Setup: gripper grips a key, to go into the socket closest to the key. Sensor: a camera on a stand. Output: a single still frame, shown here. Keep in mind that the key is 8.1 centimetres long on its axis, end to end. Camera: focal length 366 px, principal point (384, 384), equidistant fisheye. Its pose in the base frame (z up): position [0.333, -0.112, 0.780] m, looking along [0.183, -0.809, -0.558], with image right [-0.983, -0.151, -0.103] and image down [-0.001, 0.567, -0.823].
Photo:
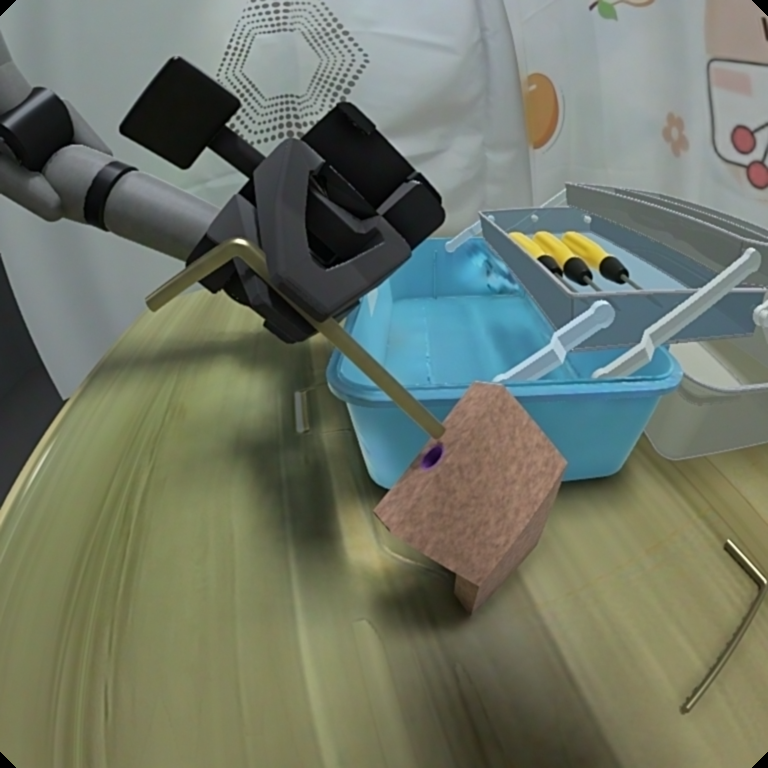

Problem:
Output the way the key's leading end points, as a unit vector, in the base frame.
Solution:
[-0.62, -0.01, -0.78]
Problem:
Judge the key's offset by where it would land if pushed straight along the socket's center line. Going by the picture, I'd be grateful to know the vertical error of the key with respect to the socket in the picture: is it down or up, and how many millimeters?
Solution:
Up, 6 mm
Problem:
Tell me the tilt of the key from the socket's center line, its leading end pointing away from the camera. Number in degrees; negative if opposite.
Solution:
1
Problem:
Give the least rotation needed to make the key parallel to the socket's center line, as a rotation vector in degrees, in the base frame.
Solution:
[0, 1, 0]
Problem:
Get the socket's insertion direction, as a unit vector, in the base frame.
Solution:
[-0.63, 0.00, -0.78]
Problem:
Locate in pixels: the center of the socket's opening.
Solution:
(432, 457)
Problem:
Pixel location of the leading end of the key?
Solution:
(439, 433)
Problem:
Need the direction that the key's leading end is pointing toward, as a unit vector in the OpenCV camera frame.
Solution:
[0.69, 0.64, 0.33]
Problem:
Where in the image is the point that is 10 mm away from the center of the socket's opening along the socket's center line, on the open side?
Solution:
(408, 436)
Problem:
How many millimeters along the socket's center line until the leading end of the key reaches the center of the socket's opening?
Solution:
4 mm
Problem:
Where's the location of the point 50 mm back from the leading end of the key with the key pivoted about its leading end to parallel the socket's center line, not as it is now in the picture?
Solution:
(299, 305)
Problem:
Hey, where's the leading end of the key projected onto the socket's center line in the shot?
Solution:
(423, 449)
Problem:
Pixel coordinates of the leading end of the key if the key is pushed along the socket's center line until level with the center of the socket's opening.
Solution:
(447, 440)
